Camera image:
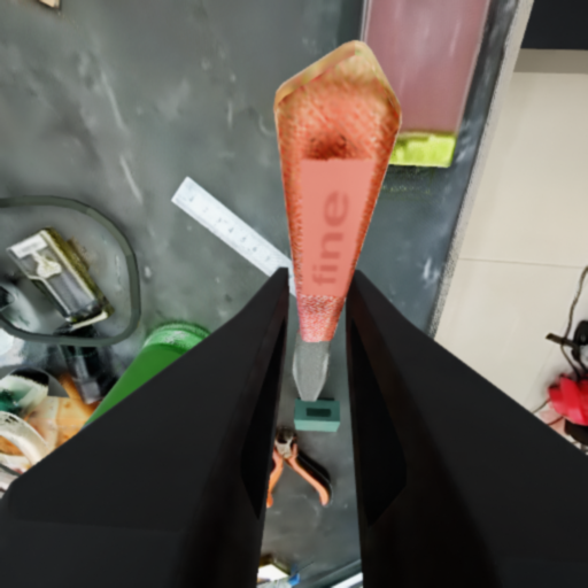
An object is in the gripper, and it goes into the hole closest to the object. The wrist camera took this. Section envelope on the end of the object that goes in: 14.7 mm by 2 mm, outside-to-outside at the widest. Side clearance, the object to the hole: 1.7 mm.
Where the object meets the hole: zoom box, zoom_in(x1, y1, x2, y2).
zoom_in(270, 320, 390, 440)
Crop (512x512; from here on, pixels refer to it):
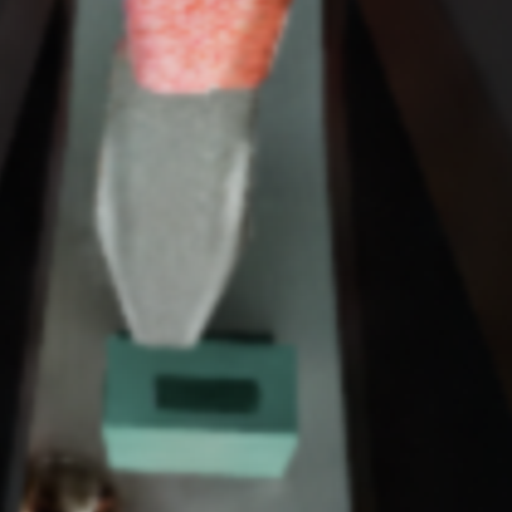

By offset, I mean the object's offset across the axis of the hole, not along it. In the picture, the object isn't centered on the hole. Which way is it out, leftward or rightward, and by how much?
Leftward, 6.7 mm

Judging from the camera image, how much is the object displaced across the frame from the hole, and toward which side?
6.7 mm toward the left

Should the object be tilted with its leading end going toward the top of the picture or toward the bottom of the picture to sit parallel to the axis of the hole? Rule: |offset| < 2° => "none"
none

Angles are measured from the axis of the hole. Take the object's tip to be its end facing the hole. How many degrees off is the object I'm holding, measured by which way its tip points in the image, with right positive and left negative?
-1.7°

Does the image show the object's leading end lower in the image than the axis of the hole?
no

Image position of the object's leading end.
(164, 341)

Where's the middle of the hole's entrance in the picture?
(205, 394)

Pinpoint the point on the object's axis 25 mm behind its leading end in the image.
(169, 289)

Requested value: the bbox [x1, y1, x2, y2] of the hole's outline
[150, 375, 260, 414]

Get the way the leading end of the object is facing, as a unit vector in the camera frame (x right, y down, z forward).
[0.01, 0.55, 0.83]

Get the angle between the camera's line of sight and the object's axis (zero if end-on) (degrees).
15.1

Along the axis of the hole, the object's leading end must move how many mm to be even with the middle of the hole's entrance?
Unclear when looking along the axis: about 4 to 28 mm. A look from the side would settle it.

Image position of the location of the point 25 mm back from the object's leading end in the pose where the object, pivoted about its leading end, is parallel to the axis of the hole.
(163, 293)

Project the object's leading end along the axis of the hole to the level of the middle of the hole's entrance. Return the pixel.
(164, 379)

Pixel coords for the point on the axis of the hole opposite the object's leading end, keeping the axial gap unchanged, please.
(209, 357)
